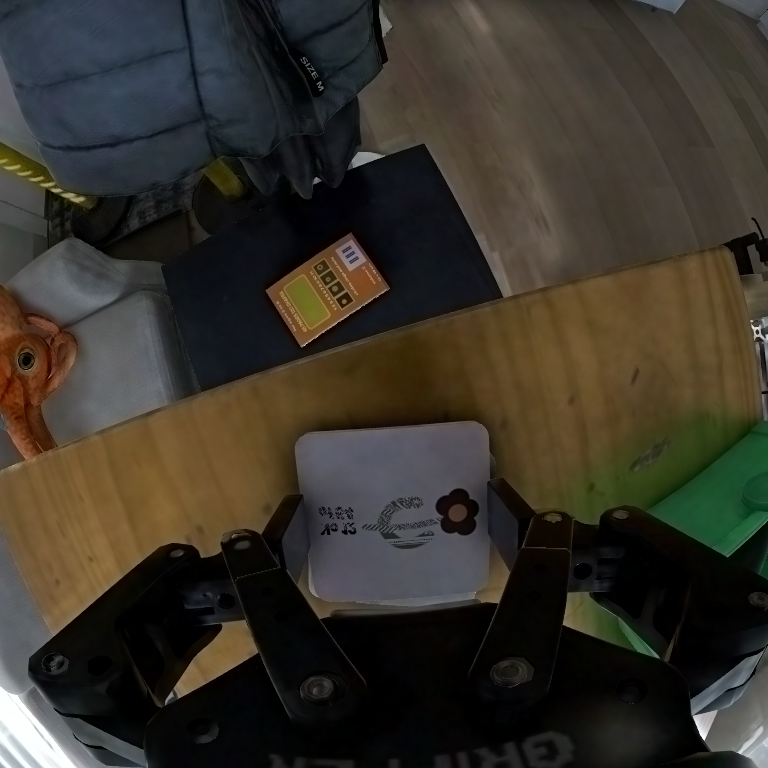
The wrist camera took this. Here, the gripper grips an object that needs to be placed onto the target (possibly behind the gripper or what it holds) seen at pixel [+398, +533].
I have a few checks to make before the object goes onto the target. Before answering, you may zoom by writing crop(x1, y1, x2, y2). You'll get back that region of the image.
crop(200, 270, 580, 650)
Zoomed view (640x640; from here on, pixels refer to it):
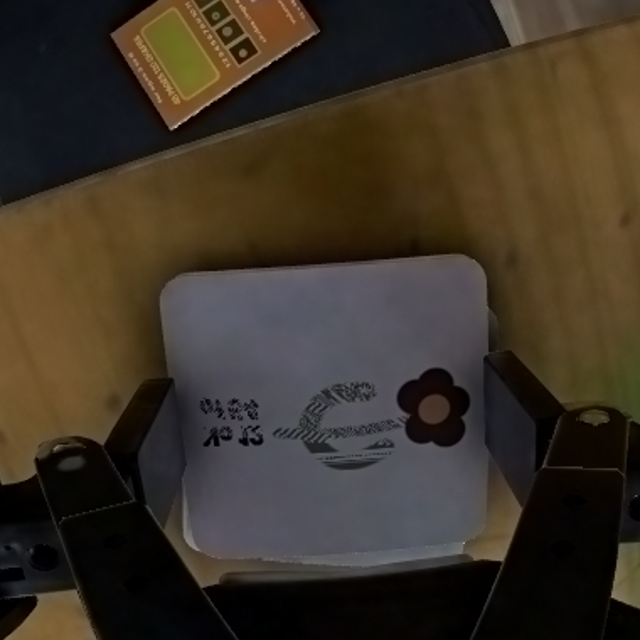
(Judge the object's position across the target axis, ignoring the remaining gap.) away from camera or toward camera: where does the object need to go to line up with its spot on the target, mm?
away from camera, 8 mm
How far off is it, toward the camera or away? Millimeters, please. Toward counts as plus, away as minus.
+8 mm
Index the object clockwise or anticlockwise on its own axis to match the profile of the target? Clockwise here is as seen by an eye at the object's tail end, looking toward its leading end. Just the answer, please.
Clockwise
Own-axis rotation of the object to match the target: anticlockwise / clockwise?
Clockwise
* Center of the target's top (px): (334, 443)
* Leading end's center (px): (331, 417)
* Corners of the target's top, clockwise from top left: (188, 280), (506, 306), (458, 570), (179, 549)
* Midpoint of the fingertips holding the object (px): (327, 398)
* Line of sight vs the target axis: 25.1°
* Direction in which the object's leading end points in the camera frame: [0.01, -0.05, 1.00]
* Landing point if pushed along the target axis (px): (331, 413)
